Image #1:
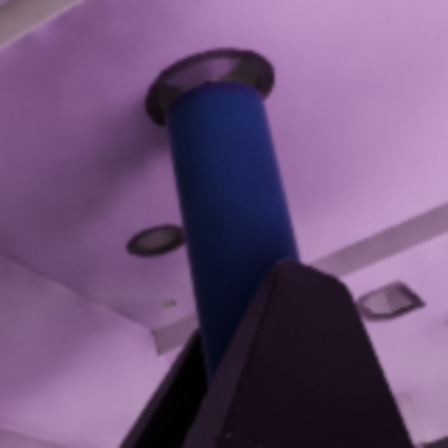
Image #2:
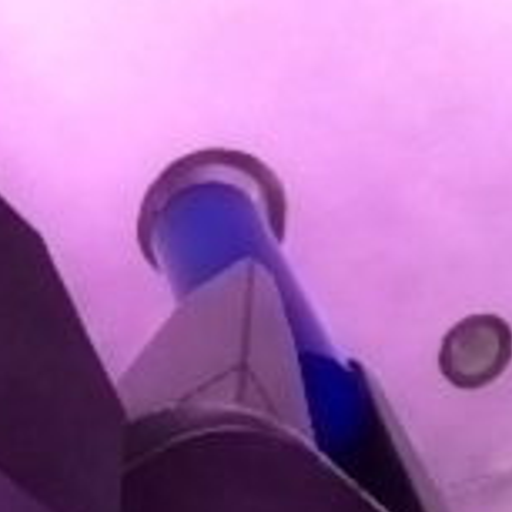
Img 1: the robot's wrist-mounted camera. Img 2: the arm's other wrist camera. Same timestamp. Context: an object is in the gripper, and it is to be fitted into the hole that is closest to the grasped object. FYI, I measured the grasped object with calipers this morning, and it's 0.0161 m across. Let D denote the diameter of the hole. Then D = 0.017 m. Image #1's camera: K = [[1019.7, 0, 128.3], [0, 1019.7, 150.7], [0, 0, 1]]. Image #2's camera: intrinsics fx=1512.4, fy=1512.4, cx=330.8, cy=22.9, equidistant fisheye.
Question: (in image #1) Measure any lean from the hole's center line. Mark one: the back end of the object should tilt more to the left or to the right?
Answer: right

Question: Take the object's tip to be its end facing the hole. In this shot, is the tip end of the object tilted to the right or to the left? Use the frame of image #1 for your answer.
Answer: It's tilted to the right.

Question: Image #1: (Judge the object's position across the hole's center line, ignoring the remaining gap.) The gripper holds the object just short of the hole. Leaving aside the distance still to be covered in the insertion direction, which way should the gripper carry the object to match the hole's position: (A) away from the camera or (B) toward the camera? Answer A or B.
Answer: A

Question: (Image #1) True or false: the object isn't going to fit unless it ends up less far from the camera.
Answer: False

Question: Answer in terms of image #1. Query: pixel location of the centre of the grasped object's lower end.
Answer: (214, 109)

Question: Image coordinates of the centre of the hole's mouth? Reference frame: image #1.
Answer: (209, 91)

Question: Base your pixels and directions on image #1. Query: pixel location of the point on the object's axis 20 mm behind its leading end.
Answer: (235, 217)

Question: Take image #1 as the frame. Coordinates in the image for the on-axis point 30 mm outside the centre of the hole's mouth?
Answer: (258, 250)

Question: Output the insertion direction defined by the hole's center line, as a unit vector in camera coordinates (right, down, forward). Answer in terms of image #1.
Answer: [-0.20, -0.82, 0.54]

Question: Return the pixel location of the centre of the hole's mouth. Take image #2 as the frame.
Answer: (212, 221)

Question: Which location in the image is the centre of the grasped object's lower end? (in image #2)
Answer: (207, 232)

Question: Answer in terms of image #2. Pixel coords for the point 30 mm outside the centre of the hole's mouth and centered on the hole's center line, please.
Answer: (265, 301)

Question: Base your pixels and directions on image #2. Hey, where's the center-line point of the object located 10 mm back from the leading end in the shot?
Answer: (221, 264)

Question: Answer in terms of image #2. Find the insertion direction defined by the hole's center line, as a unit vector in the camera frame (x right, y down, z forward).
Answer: [-0.29, -0.21, 0.93]

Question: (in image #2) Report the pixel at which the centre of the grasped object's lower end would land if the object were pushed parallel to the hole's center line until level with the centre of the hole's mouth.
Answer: (200, 221)

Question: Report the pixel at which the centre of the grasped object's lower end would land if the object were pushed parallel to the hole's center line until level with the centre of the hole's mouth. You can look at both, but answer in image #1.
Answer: (206, 85)
